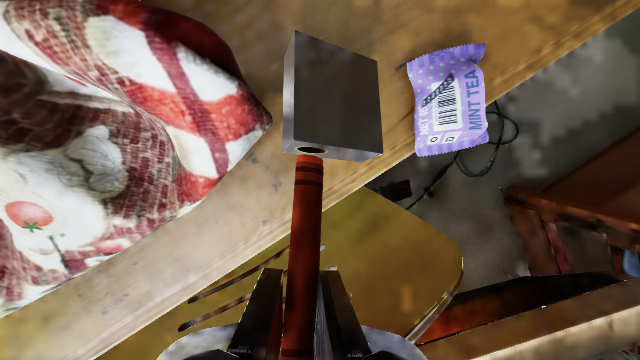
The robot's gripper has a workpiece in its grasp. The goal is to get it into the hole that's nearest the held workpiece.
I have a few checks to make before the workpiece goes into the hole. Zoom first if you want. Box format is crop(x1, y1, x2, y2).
crop(220, 110, 370, 260)
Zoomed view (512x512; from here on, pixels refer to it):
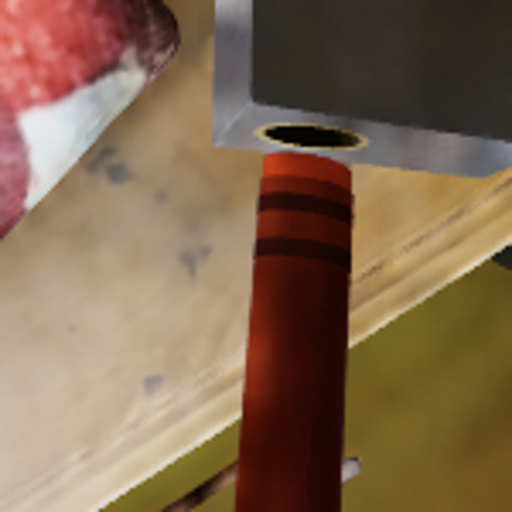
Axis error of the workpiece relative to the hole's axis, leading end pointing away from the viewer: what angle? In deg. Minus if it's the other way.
5
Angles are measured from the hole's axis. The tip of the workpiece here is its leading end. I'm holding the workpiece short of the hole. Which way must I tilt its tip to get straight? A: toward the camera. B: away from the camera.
A
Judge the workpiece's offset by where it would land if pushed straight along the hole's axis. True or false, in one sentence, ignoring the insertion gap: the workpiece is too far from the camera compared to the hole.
False, it is not too far from the camera.
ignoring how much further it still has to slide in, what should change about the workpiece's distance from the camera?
make it farther
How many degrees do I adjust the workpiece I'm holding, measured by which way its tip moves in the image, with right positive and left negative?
-3°
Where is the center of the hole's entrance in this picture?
(313, 137)
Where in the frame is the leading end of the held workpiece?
(309, 163)
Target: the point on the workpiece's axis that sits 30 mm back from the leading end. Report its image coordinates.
(293, 422)
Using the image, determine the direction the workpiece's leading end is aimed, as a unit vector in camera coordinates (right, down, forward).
[0.04, -0.96, 0.27]
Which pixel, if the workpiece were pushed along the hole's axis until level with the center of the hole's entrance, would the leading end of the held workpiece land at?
(309, 129)
